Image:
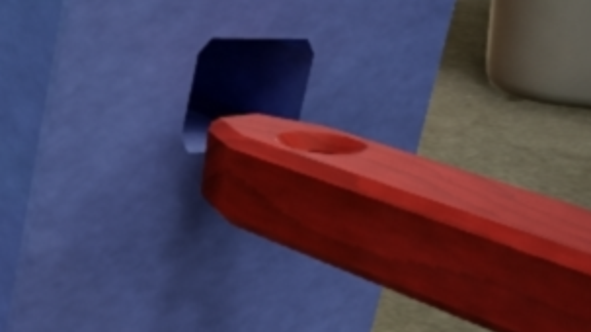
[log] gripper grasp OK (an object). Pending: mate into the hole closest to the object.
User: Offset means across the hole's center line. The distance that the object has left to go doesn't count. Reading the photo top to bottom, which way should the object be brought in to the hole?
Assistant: Toward the top
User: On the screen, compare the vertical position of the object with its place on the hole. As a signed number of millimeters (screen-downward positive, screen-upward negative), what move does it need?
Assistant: -8.8 mm
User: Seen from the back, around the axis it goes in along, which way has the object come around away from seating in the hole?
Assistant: Counterclockwise
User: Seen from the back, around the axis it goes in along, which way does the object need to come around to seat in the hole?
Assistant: Clockwise
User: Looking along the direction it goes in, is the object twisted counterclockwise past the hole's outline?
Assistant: Yes.
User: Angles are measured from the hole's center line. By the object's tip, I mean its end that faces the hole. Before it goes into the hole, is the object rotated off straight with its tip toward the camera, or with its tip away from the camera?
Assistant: It's rotated with its tip away from the camera.
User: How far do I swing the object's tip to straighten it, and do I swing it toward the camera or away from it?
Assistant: 2°, toward the camera
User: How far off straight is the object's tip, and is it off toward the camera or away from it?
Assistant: 2°, away from the camera
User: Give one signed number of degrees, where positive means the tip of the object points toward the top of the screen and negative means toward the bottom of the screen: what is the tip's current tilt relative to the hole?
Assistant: -3
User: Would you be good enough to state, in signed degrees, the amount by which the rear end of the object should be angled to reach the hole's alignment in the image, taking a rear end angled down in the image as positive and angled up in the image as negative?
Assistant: +3°
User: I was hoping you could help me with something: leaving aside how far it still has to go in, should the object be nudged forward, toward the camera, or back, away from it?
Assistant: back
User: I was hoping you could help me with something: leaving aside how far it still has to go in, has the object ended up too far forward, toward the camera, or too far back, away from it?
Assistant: forward
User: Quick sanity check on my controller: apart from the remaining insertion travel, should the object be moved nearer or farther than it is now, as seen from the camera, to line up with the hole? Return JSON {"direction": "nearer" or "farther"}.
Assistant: {"direction": "farther"}
